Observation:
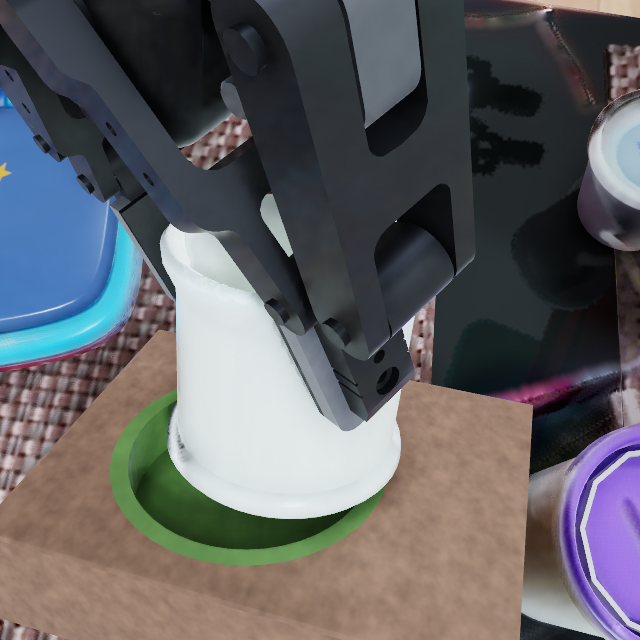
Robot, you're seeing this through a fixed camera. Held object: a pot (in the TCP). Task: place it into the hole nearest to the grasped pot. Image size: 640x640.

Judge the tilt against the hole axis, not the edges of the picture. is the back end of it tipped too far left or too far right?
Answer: right
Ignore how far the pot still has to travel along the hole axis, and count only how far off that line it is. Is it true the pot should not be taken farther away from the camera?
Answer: Yes
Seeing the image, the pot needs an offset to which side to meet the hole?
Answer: The left
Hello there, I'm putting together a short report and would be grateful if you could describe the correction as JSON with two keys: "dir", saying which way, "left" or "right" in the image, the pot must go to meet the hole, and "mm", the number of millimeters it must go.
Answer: {"dir": "left", "mm": 9.2}
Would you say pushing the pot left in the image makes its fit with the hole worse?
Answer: No
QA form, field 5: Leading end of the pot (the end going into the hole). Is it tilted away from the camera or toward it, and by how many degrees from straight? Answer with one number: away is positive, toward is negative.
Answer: -2°
